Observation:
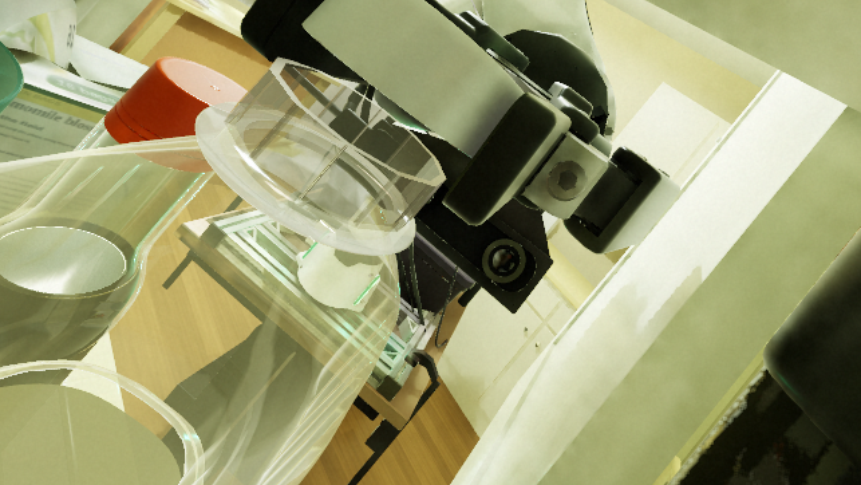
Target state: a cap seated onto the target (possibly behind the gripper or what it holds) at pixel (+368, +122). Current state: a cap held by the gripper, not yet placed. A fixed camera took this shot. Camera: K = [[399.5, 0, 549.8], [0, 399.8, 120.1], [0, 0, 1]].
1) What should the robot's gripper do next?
Tilt the cap's upper end 6° nearer to the camera, pivoting on its lower end. Move the cap 3 mm to the left. Then push it straight on.
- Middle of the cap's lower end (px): (405, 102)
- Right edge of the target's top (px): (445, 178)
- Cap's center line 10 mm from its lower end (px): (440, 60)
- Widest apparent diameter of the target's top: 209 px
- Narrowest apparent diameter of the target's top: 50 px
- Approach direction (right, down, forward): [-0.65, 0.76, -0.03]
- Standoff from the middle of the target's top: 7 mm
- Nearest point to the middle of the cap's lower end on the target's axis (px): (392, 93)
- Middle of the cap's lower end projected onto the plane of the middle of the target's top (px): (381, 129)
